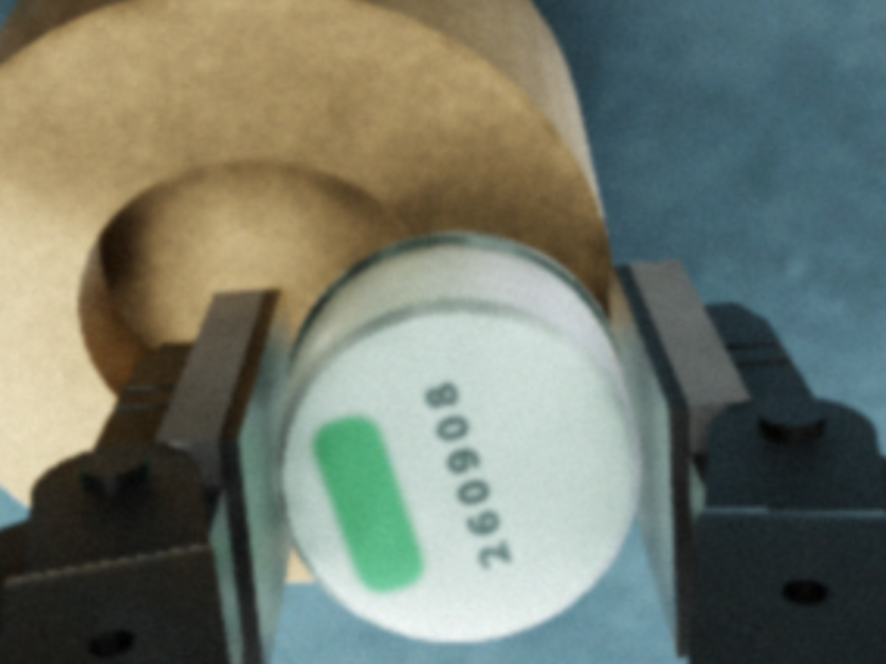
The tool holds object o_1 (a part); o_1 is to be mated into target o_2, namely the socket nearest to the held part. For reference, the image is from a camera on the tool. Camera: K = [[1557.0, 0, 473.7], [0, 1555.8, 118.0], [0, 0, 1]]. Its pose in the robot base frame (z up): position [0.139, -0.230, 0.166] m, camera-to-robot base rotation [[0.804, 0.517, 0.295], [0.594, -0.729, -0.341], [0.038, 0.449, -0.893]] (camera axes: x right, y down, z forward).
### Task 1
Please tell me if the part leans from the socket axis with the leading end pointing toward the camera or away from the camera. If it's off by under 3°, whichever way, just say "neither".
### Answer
Away
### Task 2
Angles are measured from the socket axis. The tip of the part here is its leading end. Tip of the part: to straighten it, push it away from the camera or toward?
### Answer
Toward
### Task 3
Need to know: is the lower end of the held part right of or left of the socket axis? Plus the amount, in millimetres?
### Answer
Right, 20.0 mm
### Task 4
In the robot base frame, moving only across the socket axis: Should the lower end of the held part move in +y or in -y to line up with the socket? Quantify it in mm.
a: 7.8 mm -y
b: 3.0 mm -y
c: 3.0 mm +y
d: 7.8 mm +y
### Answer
a
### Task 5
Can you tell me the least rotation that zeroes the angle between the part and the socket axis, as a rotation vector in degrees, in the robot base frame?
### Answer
[11, 9, 0]
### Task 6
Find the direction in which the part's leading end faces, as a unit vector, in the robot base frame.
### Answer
[0.16, -0.20, -0.97]
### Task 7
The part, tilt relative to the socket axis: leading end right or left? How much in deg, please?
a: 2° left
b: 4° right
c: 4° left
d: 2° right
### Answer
d
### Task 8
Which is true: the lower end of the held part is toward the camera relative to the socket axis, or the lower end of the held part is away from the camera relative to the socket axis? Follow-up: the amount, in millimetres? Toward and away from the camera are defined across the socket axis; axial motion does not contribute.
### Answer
Away, 3.4 mm
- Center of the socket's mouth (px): [260, 317]
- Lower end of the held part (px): [455, 392]
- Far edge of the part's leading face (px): [443, 547]
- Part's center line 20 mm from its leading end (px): [458, 479]
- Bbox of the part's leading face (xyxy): [286, 230, 623, 547]
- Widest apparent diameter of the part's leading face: 338 px
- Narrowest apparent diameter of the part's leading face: 316 px
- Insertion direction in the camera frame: [-0.04, -0.45, 0.89]
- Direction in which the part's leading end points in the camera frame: [-0.02, -0.21, 0.98]
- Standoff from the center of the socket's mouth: 6.9 mm
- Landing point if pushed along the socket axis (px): [453, 352]
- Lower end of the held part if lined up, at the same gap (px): [254, 357]
